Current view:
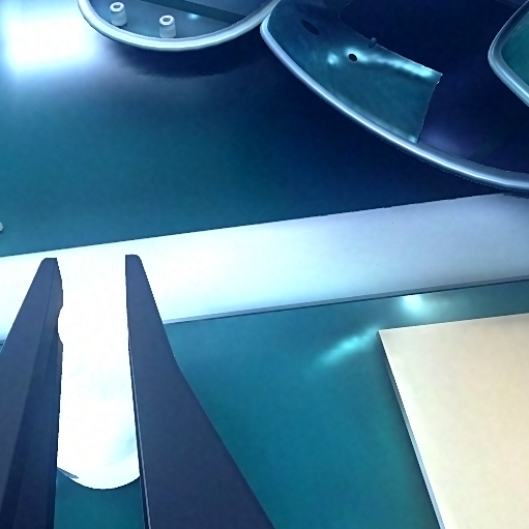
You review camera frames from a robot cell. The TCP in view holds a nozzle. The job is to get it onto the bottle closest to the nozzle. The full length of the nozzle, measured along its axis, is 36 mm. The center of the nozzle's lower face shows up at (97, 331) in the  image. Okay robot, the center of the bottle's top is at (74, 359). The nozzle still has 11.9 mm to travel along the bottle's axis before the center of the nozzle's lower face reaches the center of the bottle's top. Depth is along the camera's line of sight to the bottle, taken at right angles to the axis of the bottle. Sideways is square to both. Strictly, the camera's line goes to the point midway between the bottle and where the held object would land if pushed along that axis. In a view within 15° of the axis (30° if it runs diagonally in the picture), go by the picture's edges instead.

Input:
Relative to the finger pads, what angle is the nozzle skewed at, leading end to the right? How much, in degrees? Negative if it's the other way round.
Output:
1

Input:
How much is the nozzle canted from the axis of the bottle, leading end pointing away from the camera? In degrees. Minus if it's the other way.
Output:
16

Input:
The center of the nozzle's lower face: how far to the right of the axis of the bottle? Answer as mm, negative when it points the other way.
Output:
8
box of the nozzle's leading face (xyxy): [64, 298, 130, 366]
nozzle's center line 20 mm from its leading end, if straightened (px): (83, 297)
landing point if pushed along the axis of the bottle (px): (104, 348)
